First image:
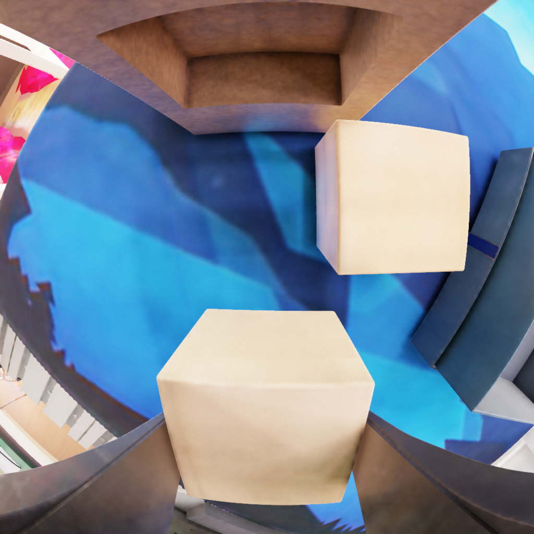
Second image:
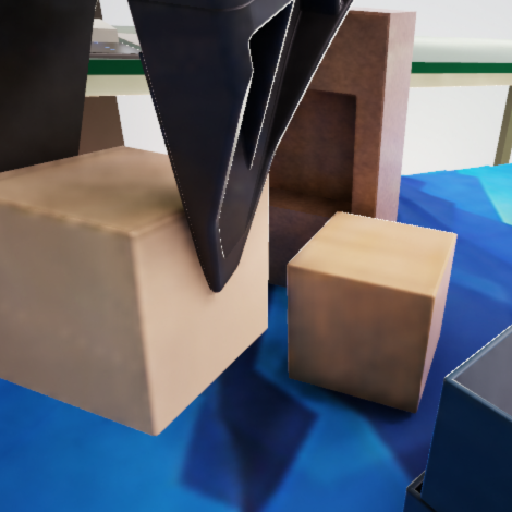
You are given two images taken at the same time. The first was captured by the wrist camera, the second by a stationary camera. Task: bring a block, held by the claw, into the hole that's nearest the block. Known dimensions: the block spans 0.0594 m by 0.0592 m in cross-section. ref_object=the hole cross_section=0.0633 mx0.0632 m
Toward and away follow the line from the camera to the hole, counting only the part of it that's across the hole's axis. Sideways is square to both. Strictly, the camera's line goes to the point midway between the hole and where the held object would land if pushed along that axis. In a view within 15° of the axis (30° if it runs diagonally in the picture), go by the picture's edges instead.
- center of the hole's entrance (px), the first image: (254, 69)
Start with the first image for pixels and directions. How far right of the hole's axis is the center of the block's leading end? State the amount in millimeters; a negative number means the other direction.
4
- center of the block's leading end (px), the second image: (197, 239)
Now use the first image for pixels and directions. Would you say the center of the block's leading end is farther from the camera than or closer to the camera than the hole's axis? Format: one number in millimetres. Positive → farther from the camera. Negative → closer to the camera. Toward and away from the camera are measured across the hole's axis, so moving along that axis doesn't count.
9
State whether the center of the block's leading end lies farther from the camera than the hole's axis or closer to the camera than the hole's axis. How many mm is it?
farther, 9 mm
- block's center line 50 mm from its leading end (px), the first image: (266, 438)
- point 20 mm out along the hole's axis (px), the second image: (275, 163)
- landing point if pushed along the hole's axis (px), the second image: (301, 171)
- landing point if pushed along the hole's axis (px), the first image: (268, 80)
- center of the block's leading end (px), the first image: (268, 337)
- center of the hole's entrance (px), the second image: (294, 152)
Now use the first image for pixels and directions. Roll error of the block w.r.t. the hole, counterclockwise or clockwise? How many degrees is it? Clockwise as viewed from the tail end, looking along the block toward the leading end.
clockwise, 0.4°
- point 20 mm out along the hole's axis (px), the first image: (254, 132)
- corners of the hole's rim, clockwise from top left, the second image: (235, 79), (356, 94), (350, 222), (243, 200)
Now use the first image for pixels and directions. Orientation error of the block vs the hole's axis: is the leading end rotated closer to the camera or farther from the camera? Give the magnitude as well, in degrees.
farther, 4.3°
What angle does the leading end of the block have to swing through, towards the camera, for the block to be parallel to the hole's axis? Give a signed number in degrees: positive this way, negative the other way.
4.3
